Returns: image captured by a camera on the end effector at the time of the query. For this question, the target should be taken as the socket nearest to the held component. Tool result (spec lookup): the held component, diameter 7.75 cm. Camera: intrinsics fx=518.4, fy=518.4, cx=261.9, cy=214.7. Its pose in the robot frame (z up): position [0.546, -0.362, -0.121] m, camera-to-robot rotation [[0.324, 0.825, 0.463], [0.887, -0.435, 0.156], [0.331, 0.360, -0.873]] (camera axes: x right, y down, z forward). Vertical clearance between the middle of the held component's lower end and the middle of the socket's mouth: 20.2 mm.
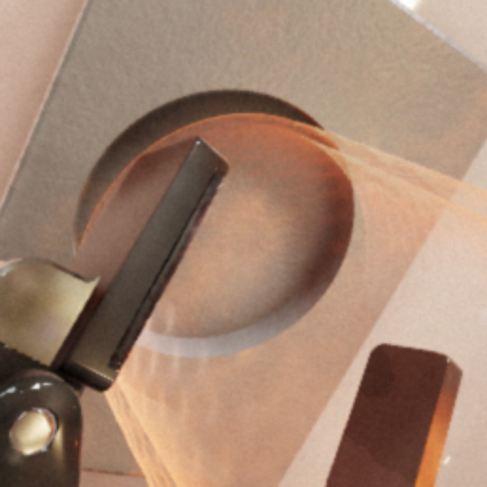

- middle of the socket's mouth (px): [225, 236]
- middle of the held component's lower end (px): [241, 274]
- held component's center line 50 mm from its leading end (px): [366, 384]
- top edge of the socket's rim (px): [221, 89]
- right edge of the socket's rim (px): [354, 217]
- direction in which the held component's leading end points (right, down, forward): [-0.43, -0.25, 0.87]
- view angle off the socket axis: 29°
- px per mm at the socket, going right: 3.5
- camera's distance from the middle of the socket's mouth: 14.4 cm
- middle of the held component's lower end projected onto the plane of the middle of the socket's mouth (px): [220, 241]
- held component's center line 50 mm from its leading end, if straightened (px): [334, 419]
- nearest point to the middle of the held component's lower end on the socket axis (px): [248, 268]

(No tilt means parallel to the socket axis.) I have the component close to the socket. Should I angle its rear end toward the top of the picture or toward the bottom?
Bottom

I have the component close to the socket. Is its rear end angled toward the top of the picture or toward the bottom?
Top

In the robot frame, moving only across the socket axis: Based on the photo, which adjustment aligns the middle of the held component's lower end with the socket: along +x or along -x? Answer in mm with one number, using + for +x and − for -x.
-0.7

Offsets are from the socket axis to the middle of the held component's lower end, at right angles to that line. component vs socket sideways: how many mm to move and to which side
1.7 mm, right

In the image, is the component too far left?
Yes

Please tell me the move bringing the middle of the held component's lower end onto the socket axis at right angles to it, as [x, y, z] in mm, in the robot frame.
[-0.7, 2.1, 0.0]

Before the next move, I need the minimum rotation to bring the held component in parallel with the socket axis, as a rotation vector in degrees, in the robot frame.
[8, 3, 0]

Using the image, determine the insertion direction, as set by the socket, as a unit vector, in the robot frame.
[0.00, 0.00, -1.00]

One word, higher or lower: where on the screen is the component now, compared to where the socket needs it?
lower

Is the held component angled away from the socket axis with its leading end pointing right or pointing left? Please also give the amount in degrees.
left, 6°

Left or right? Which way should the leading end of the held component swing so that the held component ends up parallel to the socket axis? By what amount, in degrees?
right, 6°
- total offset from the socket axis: 2.2 mm
